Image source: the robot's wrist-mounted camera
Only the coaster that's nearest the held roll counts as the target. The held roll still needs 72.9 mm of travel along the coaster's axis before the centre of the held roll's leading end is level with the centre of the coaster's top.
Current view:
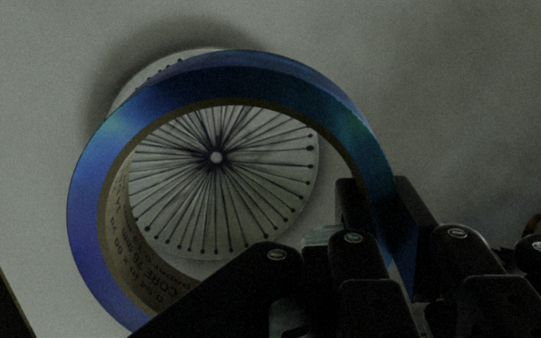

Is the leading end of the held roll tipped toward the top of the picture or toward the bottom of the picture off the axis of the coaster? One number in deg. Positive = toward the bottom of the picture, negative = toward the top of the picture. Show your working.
Leading end at (241, 192)
20 mm back along its center line: (237, 221)
If it were straight, that would be at (240, 210)
The difference has a component of 10.6 px toward the bottom of the picture
At about 3.22 px/mm, that's 10.6 / 3.22 = 3.3 mm
Its back end leans asin(3.3 / 20) = 9° that way, so its leading end points toward the top of the picture
=> -9

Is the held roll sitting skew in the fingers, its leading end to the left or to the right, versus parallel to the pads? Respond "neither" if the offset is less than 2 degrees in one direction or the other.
neither

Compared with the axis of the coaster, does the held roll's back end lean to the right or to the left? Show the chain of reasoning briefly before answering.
Leading end at (241, 192)
20 mm back along its center line: (237, 221)
If it were straight, that would be at (240, 210)
The difference has a component of 2.9 px to the left
At about 3.37 px/mm, that's 2.9 / 3.37 = 0.9 mm
Its back end leans asin(0.9 / 20) = 3° that way, so its leading end points to the right
=> left

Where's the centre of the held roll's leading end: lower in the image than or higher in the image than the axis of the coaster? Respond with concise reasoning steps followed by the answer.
Leading end at (241, 192), coaster at (211, 156)
Gap along the axis ≈ 72.9 mm
Pushed straight on, it lands at (245, 149)
Its miss has a component of 7.0 px toward the top of the picture
Scale that way ≈ 2.08 px/mm
Offset = 7.0 / 2.08 = 3.4 mm
=> higher
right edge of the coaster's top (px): (319, 154)
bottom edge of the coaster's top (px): (213, 261)
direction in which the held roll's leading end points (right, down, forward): [-0.06, -0.30, 0.95]
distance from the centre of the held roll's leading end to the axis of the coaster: 16.3 mm
